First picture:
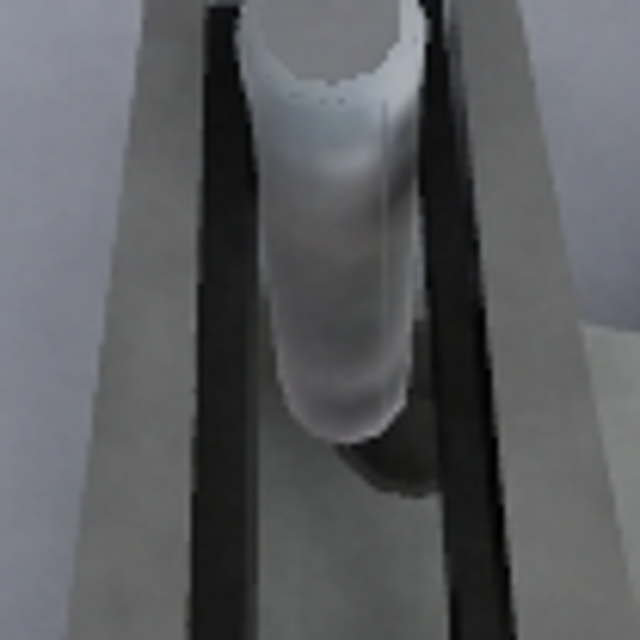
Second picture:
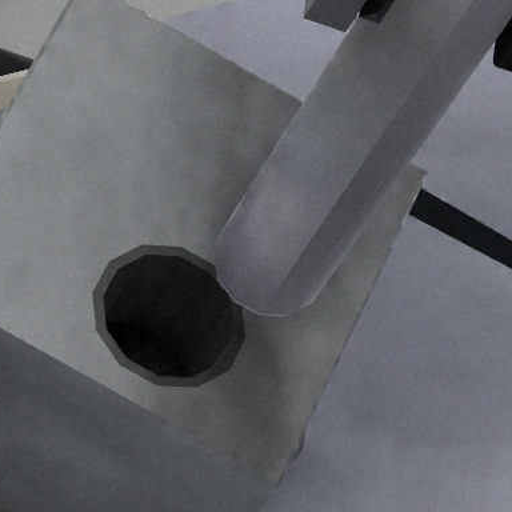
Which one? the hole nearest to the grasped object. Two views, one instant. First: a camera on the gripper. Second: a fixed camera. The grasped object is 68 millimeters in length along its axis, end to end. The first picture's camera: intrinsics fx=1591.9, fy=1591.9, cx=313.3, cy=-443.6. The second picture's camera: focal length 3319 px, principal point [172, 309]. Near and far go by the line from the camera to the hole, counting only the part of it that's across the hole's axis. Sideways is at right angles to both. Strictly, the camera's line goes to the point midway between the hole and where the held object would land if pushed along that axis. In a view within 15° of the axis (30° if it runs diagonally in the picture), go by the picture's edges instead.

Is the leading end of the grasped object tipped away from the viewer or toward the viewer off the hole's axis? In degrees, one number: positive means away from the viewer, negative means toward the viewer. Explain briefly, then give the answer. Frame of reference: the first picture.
Leading end at [344, 378]
50 mm back along its center line: [335, 139]
If it were straight, that would be at [341, 84]
The difference has a component of 54.6 px toward the viewer
At about 12.9 px/mm, that's 54.6 / 12.9 = 4.2 mm
Its tail end leans asin(4.2 / 50) = 5° that way, so its leading end points away from the viewer
Answer: 5

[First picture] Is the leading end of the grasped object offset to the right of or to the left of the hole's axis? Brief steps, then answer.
Leading end at [344, 378], hole at [410, 403]
Gap along the axis ≈ 10.8 mm
Pushed straight in, it lands at [345, 425]
Its miss has a component of 65.3 px to the left
Scale that way ≈ 10.3 px/mm
Offset = 65.3 / 10.3 = 6.3 mm
Answer: left

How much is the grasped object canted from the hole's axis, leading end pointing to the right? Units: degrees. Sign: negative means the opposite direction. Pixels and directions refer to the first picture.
0

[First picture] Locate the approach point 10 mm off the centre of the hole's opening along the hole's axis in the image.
[413, 359]

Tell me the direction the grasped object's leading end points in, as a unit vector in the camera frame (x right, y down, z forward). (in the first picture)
[0.03, 0.70, 0.71]

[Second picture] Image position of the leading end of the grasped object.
[262, 272]

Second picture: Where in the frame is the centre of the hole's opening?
[169, 315]

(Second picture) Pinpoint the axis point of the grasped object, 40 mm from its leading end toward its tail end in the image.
[409, 51]

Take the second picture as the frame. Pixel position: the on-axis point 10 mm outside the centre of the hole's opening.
[198, 272]

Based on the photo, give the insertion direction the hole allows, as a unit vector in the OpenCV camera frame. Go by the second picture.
[-0.30, 0.44, 0.85]

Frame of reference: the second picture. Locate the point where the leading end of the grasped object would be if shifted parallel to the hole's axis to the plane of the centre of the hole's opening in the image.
[229, 319]
